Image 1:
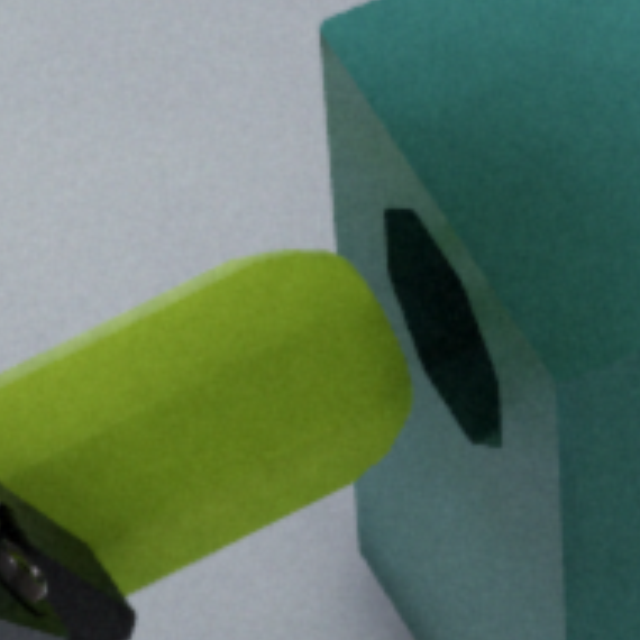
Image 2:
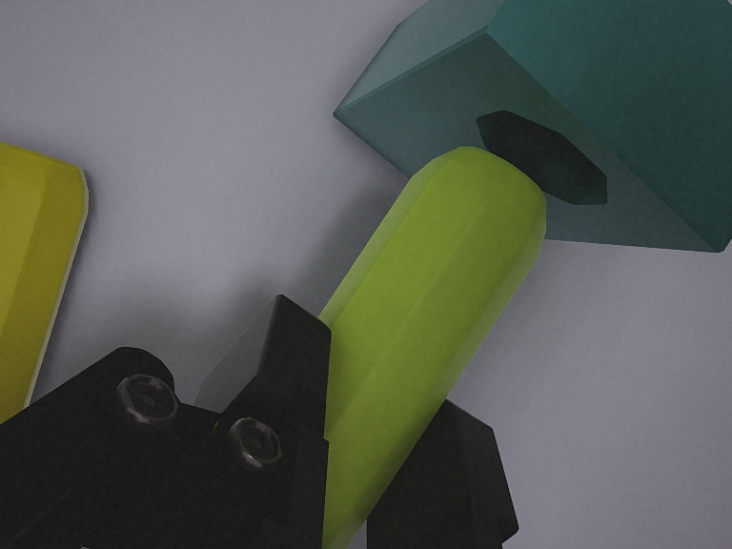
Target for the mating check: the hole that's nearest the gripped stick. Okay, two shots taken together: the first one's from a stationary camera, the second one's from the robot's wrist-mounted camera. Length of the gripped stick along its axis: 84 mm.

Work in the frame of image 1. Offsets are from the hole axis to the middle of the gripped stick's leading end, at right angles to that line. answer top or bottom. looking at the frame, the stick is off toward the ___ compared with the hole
top

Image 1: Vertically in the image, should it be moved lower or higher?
Lower

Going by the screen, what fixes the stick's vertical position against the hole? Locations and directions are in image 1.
Bring it lower

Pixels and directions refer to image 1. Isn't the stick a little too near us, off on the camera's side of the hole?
No

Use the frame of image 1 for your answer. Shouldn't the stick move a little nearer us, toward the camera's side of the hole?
Yes

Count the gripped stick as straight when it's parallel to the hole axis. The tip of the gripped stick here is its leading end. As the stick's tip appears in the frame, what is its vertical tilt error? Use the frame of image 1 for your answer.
Tip tilted up

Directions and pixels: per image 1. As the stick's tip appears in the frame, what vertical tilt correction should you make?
Tip tilted down
